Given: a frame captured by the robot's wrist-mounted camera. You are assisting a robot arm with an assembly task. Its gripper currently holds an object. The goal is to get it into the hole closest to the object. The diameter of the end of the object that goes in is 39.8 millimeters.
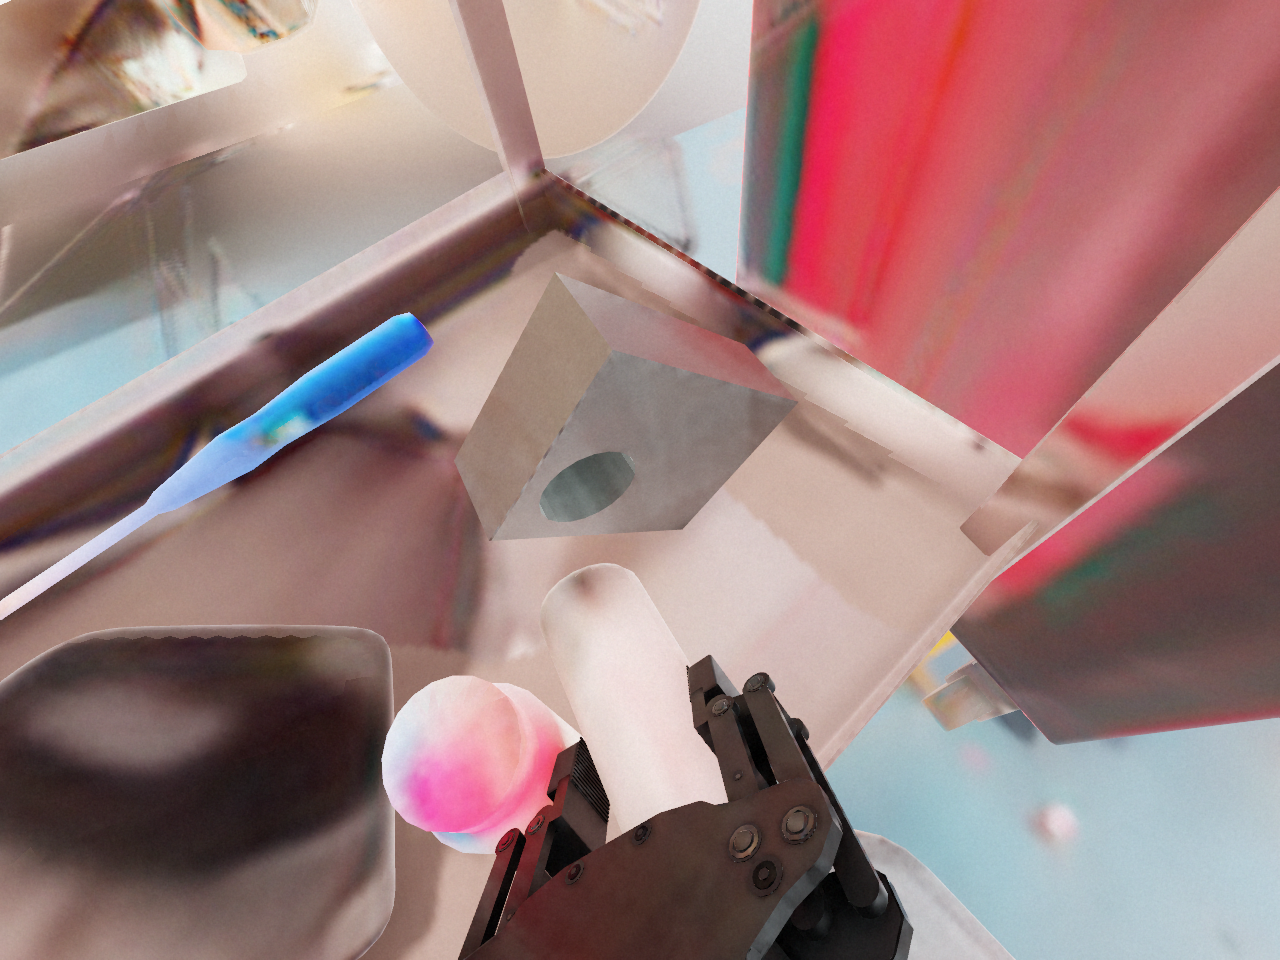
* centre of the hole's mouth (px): [589, 488]
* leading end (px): [587, 597]
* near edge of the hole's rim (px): [576, 460]
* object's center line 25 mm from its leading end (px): [614, 652]
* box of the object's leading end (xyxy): [538, 561, 632, 631]
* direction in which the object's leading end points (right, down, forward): [-0.44, -0.60, 0.67]
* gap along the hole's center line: 33.6 mm
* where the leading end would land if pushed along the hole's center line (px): [551, 527]
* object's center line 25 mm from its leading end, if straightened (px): [618, 658]
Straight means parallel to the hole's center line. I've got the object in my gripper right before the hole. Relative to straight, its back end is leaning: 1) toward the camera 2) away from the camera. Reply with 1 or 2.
1
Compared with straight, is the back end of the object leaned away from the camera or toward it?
Toward the camera
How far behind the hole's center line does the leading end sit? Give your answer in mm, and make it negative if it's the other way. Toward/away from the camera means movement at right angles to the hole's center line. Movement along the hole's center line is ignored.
12.3
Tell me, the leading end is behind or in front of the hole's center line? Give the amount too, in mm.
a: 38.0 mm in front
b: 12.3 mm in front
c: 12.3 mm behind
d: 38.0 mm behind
c
